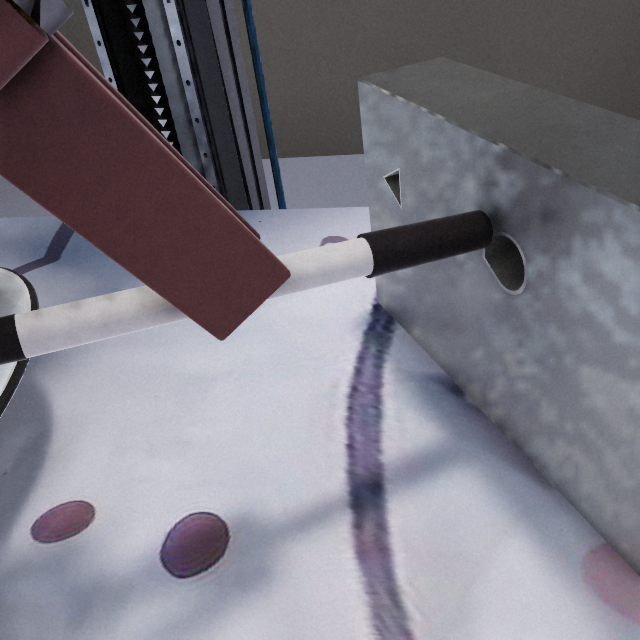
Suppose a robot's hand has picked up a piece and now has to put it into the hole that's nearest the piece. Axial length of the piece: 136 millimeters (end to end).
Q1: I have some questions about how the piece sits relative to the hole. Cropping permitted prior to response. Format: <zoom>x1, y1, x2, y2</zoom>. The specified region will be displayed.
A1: <zoom>330, 100, 590, 360</zoom>
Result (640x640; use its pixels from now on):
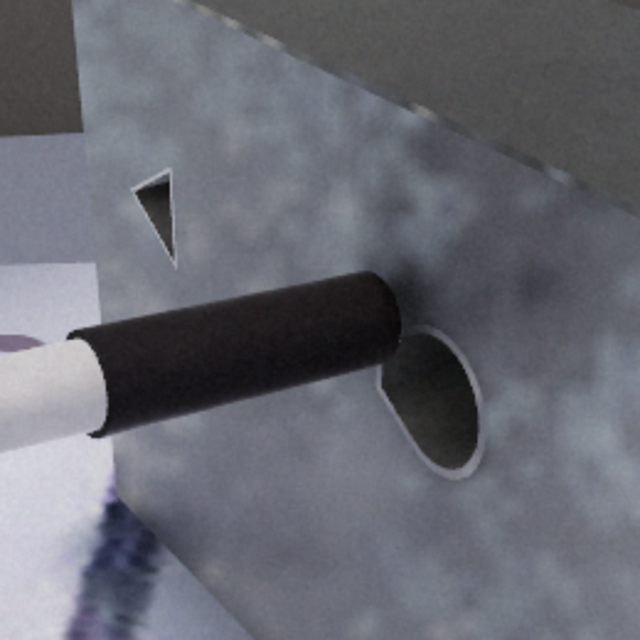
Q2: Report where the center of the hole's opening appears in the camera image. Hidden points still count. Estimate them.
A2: (428, 397)
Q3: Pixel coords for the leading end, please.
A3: (372, 313)
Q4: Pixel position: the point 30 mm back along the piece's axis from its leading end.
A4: (117, 372)
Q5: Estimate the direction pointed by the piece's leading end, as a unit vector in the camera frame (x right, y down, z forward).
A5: [0.92, -0.24, 0.31]
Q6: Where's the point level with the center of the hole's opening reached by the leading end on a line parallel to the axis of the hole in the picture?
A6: (388, 307)
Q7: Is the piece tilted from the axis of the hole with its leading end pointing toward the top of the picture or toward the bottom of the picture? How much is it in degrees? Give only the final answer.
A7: Down, 4.2°
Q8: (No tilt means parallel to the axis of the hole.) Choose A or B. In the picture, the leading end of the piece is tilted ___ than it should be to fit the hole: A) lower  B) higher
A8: A
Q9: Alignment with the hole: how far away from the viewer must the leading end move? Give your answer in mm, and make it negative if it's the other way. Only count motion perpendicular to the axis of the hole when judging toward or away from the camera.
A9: -2.1
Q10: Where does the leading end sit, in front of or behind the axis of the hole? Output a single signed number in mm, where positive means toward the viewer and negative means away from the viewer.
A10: -2.1
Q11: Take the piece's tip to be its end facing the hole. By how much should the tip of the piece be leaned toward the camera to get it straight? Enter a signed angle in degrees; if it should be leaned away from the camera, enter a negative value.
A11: 3.6°
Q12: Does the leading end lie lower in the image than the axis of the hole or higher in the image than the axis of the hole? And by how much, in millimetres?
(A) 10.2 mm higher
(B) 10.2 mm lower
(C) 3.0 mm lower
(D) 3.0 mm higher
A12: A
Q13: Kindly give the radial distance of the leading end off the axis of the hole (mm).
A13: 10.4 mm
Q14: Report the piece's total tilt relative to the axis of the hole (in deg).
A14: 5.5°
